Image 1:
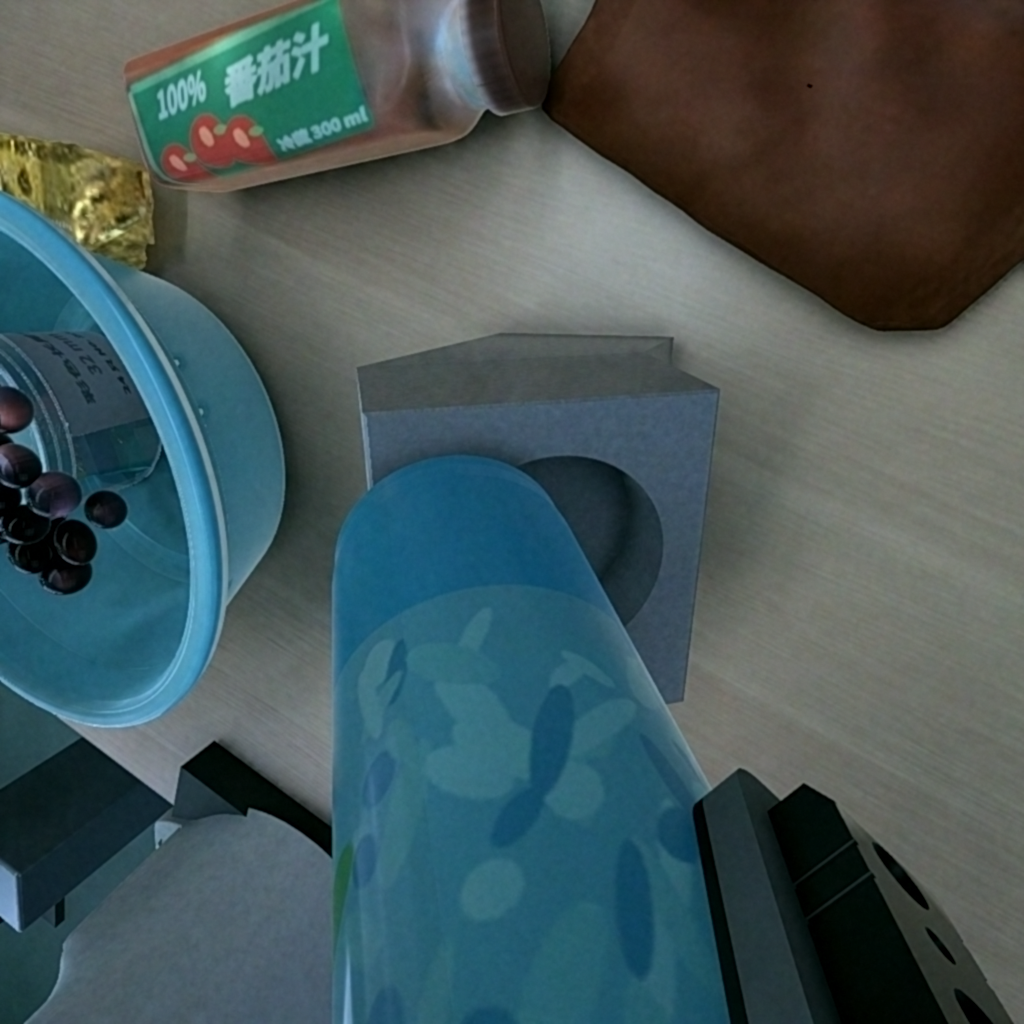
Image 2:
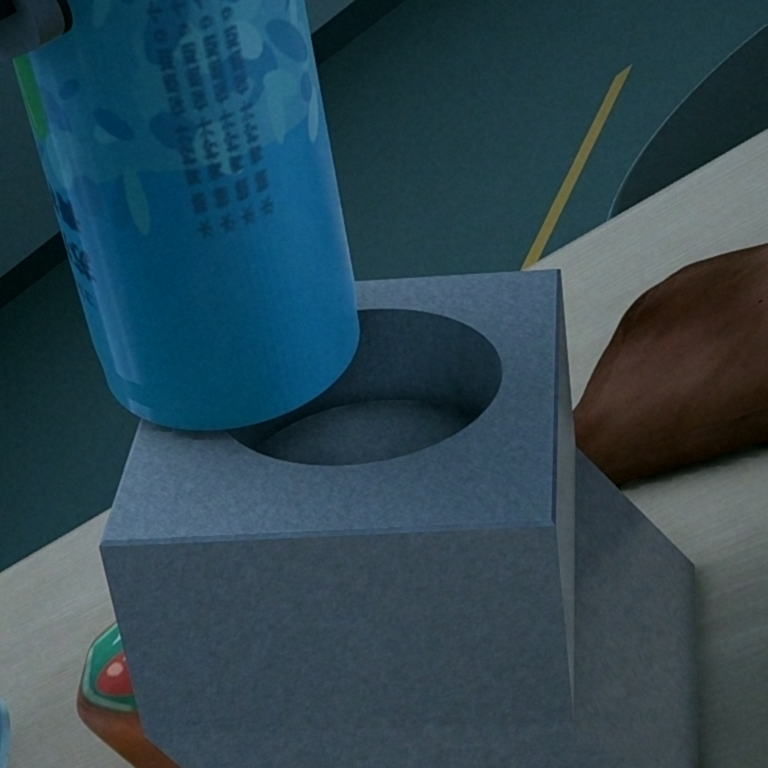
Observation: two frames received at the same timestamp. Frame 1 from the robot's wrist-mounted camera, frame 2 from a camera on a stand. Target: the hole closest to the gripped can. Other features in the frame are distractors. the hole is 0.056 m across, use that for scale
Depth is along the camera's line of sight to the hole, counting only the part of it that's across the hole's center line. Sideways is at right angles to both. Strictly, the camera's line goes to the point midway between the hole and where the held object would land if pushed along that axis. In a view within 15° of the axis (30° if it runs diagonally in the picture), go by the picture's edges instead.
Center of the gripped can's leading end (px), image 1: (452, 557)
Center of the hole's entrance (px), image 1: (554, 565)
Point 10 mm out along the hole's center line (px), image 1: (567, 586)
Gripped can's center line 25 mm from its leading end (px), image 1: (471, 630)
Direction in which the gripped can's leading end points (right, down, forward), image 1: [-0.22, -0.51, 0.84]
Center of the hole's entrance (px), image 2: (358, 382)
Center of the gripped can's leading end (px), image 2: (232, 346)
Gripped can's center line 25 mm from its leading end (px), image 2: (208, 244)
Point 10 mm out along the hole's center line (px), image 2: (351, 338)
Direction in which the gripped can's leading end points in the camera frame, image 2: [0.13, 0.77, 0.63]
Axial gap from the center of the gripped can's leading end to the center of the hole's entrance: 5.0 mm
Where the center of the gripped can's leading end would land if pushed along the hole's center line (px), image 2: (236, 368)
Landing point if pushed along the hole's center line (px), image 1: (449, 547)
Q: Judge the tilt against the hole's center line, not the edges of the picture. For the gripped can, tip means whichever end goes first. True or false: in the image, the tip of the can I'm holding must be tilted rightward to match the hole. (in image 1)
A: False
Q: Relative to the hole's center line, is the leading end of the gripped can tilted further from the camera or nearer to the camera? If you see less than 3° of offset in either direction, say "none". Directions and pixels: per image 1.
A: Nearer
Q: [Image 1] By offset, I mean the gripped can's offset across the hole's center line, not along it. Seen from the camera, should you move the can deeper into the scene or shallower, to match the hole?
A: Deeper
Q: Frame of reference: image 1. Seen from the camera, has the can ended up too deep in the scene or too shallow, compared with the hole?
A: Too shallow
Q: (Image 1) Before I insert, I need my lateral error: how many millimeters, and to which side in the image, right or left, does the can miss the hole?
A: 20.6 mm, left
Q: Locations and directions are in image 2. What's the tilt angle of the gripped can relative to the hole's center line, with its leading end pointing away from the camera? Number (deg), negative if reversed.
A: 7
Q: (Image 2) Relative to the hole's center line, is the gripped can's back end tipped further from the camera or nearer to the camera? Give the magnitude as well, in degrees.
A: 7° nearer
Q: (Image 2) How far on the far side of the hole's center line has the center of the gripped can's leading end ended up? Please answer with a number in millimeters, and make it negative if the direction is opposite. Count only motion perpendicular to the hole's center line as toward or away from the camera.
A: 12.9
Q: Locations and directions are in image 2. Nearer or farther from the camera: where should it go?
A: nearer
